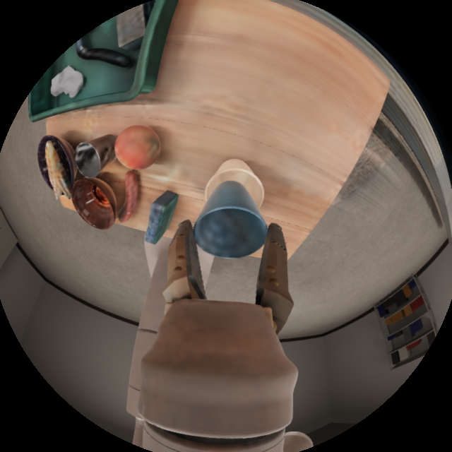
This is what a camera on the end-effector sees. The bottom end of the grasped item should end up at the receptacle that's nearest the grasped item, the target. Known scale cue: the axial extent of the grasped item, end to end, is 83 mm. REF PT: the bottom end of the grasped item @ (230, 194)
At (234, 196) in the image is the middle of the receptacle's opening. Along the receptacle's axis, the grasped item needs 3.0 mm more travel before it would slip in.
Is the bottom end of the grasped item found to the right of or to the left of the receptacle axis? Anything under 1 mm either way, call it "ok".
Left
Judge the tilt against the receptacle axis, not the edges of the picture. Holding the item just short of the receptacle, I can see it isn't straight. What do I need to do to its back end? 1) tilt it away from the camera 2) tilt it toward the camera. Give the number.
2
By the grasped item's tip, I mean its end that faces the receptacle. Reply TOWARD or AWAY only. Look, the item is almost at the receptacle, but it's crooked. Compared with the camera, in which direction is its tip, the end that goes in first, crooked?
TOWARD
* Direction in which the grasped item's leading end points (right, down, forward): [0.03, -0.69, 0.72]
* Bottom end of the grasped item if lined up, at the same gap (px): (234, 197)
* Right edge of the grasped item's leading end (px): (247, 194)
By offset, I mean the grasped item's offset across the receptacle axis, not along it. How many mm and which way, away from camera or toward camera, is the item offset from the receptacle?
5 mm toward the camera.
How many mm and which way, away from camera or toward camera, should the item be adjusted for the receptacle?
5 mm away from the camera.
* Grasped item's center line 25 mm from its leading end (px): (230, 204)
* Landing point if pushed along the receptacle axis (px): (230, 193)
